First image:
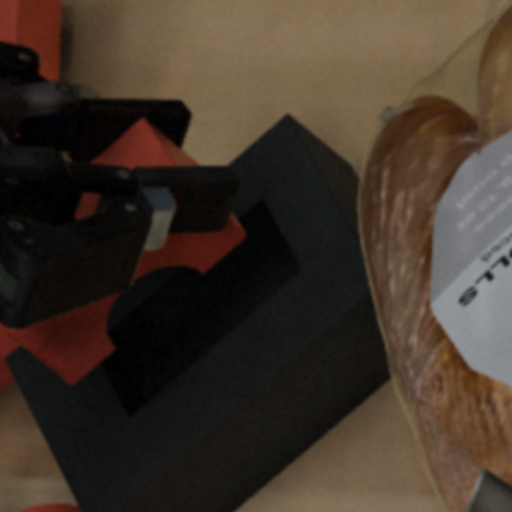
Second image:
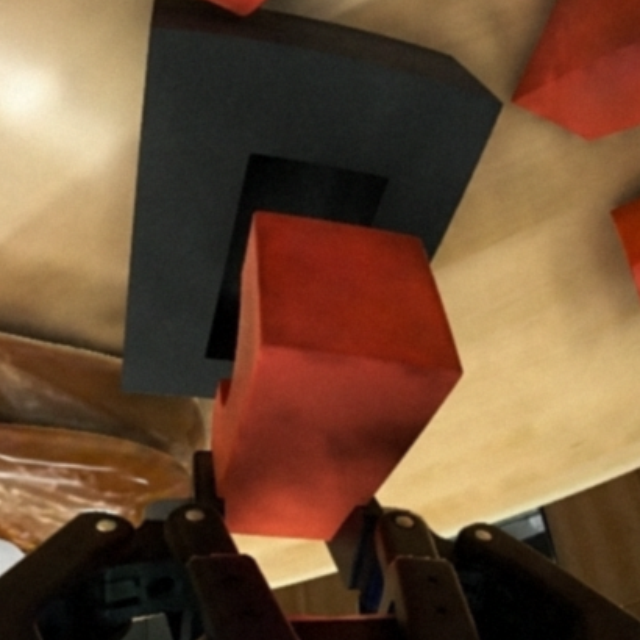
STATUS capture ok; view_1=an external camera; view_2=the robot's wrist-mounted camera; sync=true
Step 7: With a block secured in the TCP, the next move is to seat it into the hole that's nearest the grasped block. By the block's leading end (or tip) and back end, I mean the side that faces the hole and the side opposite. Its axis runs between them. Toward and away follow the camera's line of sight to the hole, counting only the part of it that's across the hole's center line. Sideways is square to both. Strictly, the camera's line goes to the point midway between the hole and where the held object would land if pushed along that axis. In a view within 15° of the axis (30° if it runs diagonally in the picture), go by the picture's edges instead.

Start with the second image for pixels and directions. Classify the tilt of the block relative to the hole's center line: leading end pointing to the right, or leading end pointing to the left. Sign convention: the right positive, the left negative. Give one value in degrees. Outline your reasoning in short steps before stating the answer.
Leading end at (301, 339)
30 mm back along its center line: (309, 440)
If it were straight, that would be at (318, 437)
The difference has a component of 9.5 px to the left
At about 4.49 px/mm, that's 9.5 / 4.49 = 2.1 mm
Its back end leans asin(2.1 / 30) = 4° that way, so its leading end points to the right
Answer: 4

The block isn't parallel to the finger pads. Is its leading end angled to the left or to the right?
right

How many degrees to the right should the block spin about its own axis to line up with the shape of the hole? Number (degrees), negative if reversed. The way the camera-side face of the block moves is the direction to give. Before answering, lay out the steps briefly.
Across its leading end, its midline runs from (229, 331) to (369, 348)
Matched to the hole, that would run from (230, 328) to (367, 350)
So it's rolled about 3° to the left
Answer: 3

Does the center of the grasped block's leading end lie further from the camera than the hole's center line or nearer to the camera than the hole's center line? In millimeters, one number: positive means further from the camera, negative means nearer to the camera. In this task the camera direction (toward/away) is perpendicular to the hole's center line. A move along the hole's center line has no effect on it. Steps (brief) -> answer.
The second image: leading end at (301, 339), hole at (287, 277)
The first image: leading end at (137, 276), hole at (195, 308)
Let g be the gap along the axis, d the offset away from the second image's camera, and s the offset to the right in the second image
s ≈ 0.3 mm
In the second image it looks 16.0 mm out along the axis: 0.65 g + 0.76 d = 16.0
In the first image it looks 3.3 mm across the axis (down is positive): -0.99 d + 0.11 s = 3.3
Solving: g = 28.5 mm, d = -3.3 mm
Answer: -3.3

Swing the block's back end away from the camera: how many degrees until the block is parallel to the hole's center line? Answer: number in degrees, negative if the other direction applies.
-2

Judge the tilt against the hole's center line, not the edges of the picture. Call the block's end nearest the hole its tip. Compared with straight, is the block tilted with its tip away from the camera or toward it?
It's tilted with its tip toward the camera.
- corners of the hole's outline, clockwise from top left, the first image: (91, 346), (262, 198), (302, 269), (128, 419)
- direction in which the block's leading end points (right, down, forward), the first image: [0.51, 0.43, 0.75]
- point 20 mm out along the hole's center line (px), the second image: (297, 324)
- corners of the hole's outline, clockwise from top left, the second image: (249, 152), (389, 177), (311, 368), (204, 358)
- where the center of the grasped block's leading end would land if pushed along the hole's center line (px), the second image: (286, 268)
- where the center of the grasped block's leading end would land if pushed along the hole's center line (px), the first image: (189, 316)
